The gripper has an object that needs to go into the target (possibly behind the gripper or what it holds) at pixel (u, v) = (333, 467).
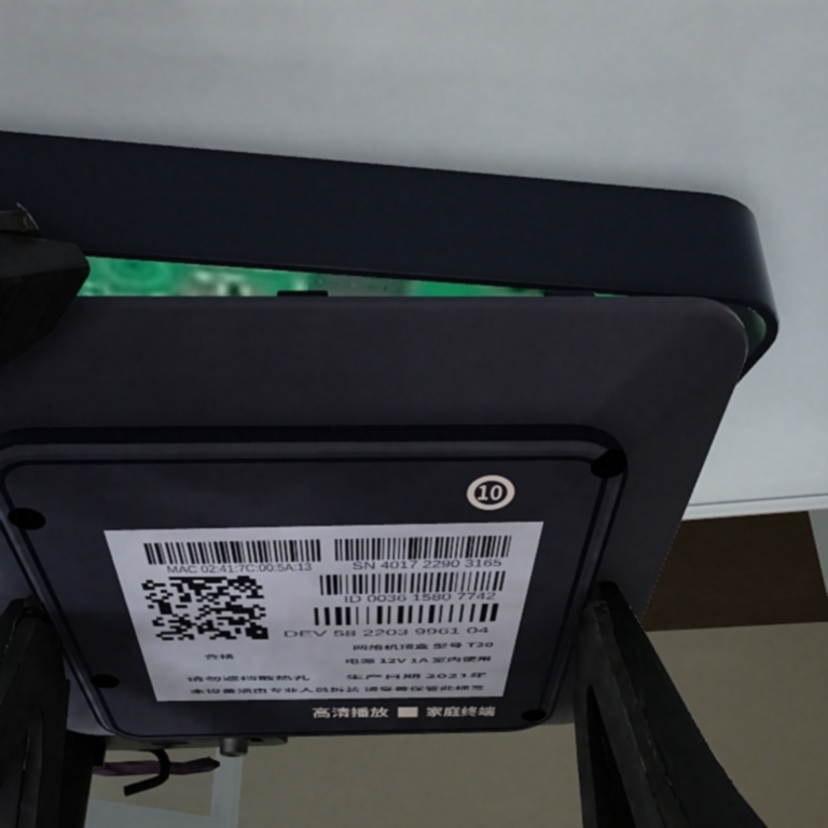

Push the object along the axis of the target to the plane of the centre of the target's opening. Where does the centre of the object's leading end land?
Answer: x=326, y=463
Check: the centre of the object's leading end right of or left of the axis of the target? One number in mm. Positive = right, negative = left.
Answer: -1
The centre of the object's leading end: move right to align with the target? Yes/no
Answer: yes
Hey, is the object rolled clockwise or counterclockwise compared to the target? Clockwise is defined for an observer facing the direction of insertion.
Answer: counterclockwise
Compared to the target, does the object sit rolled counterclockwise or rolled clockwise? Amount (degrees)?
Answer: 5° counterclockwise
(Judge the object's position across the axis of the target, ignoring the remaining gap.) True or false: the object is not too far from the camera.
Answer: True
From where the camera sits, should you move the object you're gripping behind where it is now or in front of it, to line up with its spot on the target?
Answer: Behind
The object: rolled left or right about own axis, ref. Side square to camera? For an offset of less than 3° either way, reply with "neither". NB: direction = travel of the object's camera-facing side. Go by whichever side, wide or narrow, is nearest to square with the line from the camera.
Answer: left
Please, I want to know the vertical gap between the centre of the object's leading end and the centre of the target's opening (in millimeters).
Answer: 16
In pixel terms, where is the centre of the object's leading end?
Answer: x=322, y=553
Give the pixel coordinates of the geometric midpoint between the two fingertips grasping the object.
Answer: x=321, y=614
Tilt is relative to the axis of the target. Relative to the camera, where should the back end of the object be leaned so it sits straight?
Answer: Away from the camera
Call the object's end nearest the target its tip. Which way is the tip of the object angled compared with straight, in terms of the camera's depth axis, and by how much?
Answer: Away from the camera, 16°
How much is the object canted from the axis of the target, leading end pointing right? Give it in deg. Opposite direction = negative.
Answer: 0
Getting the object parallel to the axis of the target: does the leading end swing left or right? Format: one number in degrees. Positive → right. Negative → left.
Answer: 0
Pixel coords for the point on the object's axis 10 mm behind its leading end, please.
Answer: x=320, y=608
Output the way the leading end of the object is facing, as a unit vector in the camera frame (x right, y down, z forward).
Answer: [-0.04, -0.72, 0.70]
